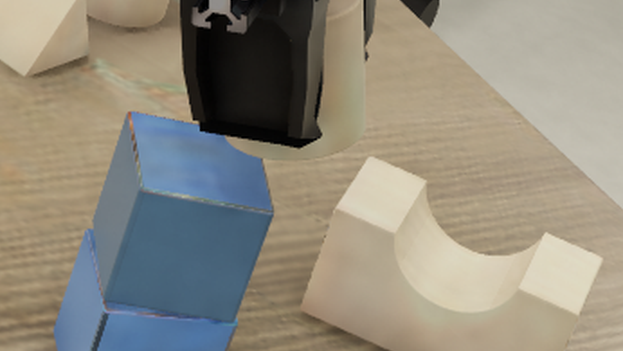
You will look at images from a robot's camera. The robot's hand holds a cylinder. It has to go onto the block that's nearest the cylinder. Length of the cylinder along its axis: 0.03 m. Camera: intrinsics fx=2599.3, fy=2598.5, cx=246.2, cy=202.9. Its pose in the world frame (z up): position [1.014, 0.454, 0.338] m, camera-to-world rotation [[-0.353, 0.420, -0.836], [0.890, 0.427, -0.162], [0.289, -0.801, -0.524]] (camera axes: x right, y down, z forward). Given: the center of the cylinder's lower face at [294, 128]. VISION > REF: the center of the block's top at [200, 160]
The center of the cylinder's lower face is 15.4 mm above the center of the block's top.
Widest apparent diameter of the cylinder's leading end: 143 px
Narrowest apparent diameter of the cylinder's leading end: 65 px
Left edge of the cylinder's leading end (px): [224, 126]
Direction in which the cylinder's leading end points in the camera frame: [0.05, 0.88, 0.48]
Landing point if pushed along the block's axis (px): [272, 189]
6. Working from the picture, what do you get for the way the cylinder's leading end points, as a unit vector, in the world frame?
[-0.05, 0.34, -0.94]
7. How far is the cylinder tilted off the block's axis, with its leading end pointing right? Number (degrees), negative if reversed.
20
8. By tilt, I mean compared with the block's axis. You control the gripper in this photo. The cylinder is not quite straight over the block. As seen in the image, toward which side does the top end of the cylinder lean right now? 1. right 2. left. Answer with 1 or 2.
2
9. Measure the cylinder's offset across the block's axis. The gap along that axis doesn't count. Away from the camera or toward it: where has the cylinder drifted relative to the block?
Toward it
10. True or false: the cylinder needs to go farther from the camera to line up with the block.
True
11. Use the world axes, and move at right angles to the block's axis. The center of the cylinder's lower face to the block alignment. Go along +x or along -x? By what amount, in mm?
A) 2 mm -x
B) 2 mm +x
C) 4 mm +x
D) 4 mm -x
B
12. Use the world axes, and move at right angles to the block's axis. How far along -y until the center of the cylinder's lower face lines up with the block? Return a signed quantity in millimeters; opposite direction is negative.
16
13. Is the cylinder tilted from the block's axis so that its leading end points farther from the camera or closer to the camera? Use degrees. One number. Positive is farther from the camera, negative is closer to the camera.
-1
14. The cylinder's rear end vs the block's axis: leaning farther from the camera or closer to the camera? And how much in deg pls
Farther, 1 degree
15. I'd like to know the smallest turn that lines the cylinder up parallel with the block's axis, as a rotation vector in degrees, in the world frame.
[-20, -3, 0]
